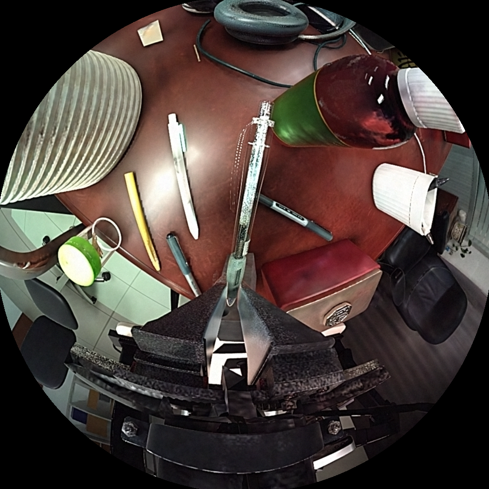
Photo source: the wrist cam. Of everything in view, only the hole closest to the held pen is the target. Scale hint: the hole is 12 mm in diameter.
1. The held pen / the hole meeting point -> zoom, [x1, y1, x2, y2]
[170, 250, 270, 350]
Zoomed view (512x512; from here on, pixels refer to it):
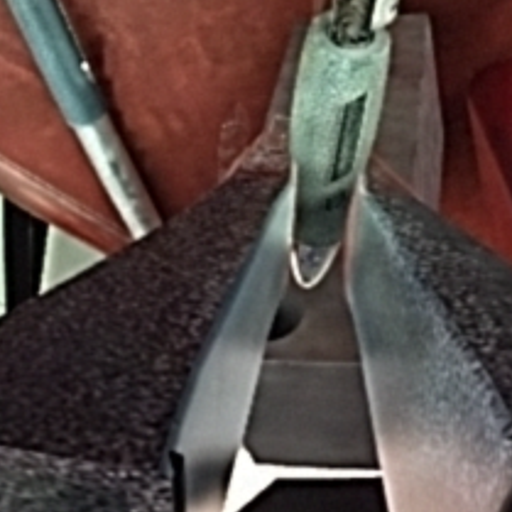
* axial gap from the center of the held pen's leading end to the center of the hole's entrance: 7.5 mm
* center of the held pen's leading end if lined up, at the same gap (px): (259, 287)
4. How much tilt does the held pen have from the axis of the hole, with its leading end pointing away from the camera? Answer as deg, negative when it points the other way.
+11.8
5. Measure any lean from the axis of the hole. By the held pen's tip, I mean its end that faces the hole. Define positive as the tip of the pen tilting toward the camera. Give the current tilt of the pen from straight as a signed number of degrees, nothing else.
-11.8
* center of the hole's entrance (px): (269, 313)
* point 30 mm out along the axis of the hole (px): (226, 194)
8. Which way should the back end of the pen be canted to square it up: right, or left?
It should be canted left.
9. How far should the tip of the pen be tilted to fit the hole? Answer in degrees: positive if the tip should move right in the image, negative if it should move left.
+13.4°
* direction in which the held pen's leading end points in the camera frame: [-0.16, 0.78, 0.60]
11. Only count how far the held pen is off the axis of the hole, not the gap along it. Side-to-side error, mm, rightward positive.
7.7 mm
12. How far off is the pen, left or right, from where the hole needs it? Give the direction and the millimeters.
7.7 mm right
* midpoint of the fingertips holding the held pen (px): (323, 163)
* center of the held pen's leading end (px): (306, 280)
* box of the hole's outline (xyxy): [235, 286, 303, 341]
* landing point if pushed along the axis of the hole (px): (314, 307)
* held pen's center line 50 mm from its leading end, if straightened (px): (234, 37)
